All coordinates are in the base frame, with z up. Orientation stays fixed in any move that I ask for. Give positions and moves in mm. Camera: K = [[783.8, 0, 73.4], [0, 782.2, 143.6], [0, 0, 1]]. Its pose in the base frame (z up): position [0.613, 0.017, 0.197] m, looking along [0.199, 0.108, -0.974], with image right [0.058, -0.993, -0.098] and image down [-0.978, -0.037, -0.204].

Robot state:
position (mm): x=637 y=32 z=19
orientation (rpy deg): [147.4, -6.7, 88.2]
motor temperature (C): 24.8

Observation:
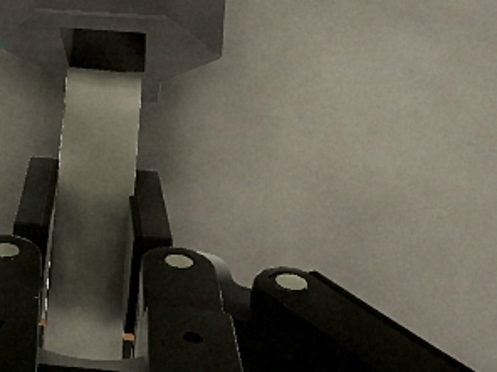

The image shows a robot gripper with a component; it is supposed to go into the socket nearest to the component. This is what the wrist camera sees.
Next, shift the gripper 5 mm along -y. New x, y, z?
x=637 y=27 z=19
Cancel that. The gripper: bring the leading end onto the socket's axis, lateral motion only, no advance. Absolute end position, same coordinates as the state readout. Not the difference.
x=637 y=31 z=32
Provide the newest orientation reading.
[147.4, -6.7, 88.2]
